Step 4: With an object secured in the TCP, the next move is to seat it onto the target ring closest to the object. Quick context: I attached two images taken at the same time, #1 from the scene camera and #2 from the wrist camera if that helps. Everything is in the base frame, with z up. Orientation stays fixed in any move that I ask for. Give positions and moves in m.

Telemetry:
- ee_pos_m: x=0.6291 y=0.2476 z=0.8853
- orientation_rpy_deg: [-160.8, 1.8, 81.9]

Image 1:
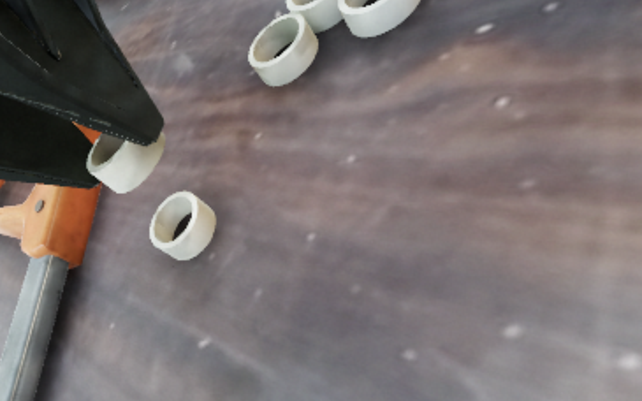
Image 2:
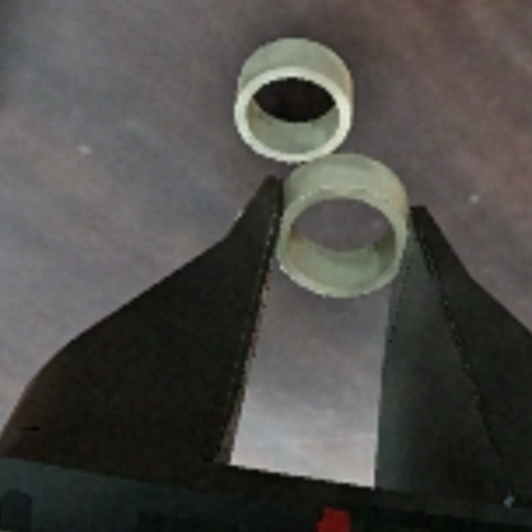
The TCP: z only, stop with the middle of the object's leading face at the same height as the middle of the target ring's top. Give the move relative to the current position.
x=0.0000 y=0.0000 z=-0.0251
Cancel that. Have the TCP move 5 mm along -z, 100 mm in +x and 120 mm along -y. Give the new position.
x=0.7291 y=0.1276 z=0.8803
